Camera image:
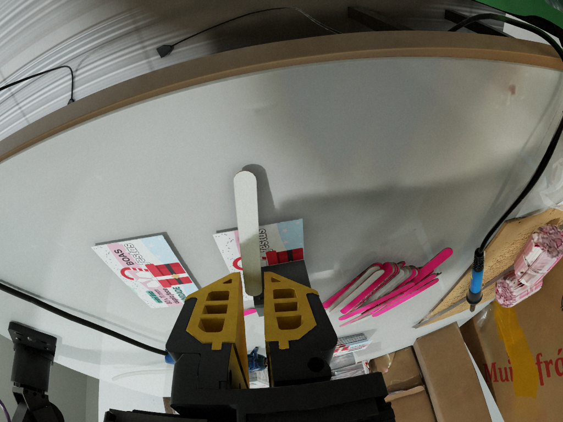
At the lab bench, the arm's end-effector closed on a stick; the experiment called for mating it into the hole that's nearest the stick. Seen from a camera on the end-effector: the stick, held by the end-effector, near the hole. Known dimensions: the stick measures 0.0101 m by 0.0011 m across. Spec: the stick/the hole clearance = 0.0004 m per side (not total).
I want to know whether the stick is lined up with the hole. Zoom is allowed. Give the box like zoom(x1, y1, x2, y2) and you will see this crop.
zoom(200, 230, 300, 330)
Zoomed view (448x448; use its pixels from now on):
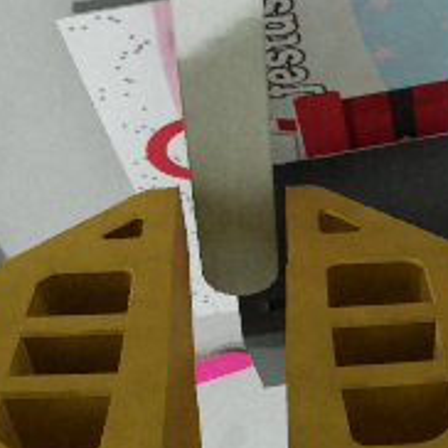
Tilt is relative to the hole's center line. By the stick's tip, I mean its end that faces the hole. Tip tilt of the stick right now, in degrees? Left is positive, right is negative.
+10°
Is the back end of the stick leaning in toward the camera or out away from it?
away
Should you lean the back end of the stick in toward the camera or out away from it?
toward
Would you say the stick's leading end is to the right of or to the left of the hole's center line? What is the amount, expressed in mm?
8 mm left
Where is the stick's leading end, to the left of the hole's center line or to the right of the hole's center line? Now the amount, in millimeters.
8 mm left
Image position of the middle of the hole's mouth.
[305, 298]
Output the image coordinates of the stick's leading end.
[242, 292]
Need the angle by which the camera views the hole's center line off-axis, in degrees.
25
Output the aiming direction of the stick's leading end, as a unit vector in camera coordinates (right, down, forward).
[0.00, 0.84, 0.55]
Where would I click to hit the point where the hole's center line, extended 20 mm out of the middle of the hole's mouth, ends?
[285, 233]
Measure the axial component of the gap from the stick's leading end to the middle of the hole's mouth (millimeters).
5
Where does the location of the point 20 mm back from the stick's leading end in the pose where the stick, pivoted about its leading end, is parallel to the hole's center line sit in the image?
[215, 224]
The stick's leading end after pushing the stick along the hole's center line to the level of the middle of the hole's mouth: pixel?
[249, 309]
